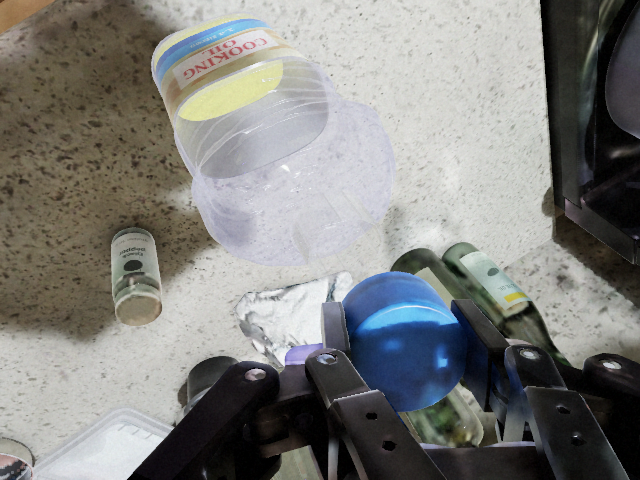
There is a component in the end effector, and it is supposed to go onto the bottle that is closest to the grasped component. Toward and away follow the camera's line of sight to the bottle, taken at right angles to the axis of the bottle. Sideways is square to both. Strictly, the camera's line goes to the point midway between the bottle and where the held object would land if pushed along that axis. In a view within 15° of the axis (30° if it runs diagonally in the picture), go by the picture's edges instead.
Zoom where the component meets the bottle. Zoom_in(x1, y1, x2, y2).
zoom_in(260, 150, 540, 430)
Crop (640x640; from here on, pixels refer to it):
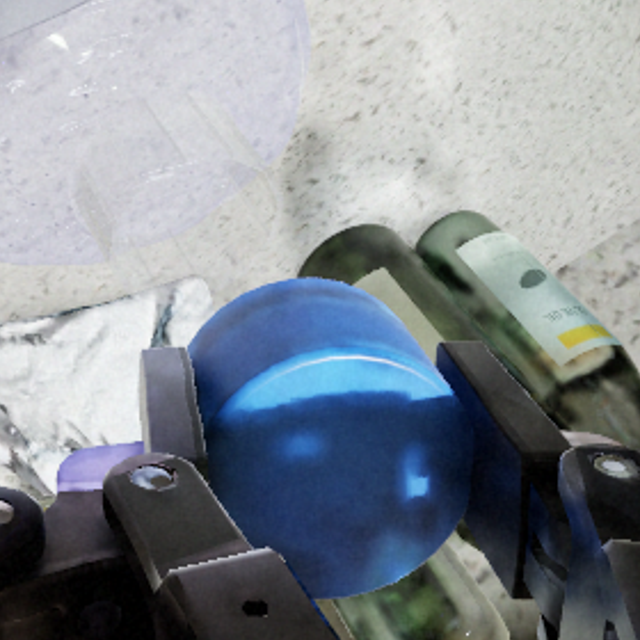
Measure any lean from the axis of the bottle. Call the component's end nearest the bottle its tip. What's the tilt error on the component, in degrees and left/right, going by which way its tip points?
5.0° right
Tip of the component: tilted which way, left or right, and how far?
5.0° to the right
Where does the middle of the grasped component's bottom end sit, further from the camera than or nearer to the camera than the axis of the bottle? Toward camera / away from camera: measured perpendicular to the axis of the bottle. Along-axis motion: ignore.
further
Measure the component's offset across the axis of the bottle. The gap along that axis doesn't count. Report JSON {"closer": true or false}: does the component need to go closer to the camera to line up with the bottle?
{"closer": true}
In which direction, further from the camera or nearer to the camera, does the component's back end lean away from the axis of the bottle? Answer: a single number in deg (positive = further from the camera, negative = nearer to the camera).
-24.8
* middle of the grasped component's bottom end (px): [295, 390]
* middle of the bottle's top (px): [198, 232]
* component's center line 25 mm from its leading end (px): [333, 476]
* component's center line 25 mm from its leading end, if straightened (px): [373, 510]
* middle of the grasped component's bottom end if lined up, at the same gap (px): [289, 372]
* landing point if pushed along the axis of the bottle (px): [204, 250]
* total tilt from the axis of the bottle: 25.3 deg
